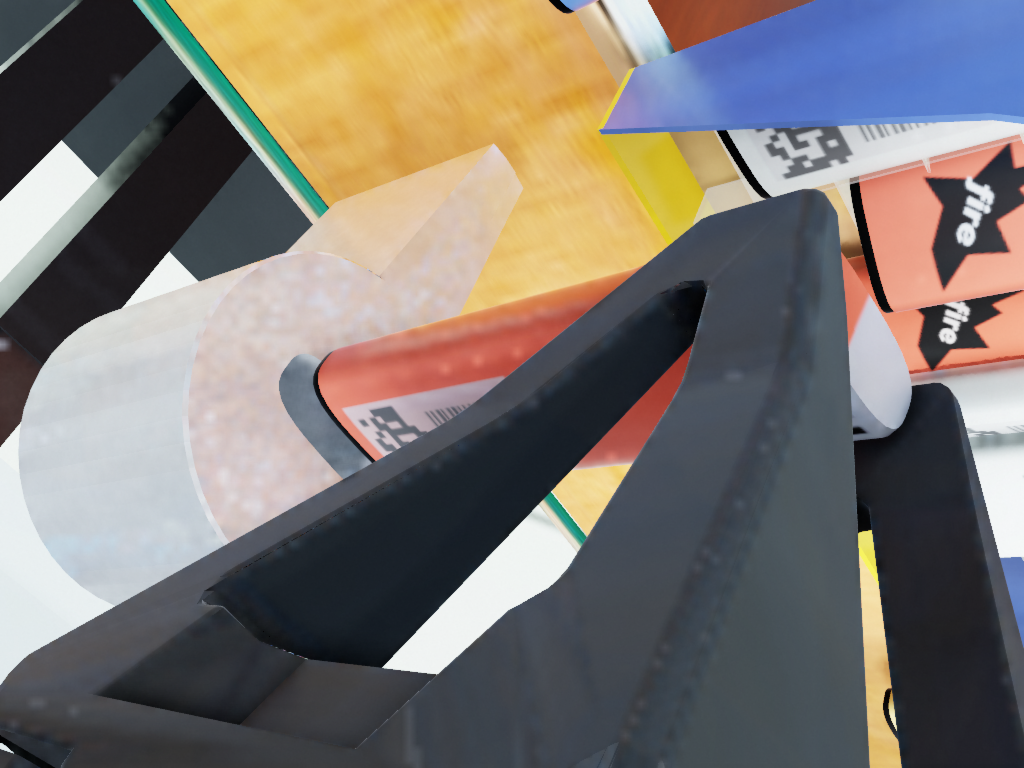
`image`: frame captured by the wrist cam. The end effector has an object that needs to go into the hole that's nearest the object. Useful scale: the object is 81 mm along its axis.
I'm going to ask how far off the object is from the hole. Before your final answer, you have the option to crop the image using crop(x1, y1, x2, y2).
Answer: crop(190, 220, 550, 580)
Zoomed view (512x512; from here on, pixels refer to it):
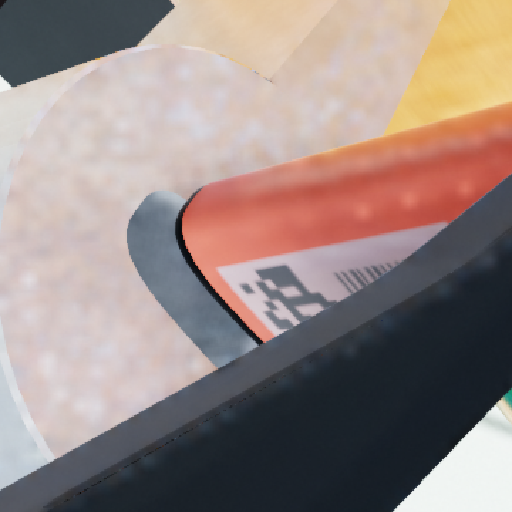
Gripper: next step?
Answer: Swing the object's tail end 8 deg to the far side, pivoting on its leading end. Shift the object 1 mm to the near side. Then guide it straight in.
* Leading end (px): (261, 283)
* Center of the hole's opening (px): (211, 292)
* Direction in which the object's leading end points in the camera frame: [-0.67, 0.13, 0.73]
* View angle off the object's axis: 36 deg
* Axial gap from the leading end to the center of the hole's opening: 7 mm
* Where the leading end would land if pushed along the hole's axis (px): (215, 292)
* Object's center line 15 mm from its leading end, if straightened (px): (365, 264)
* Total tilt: 8 deg
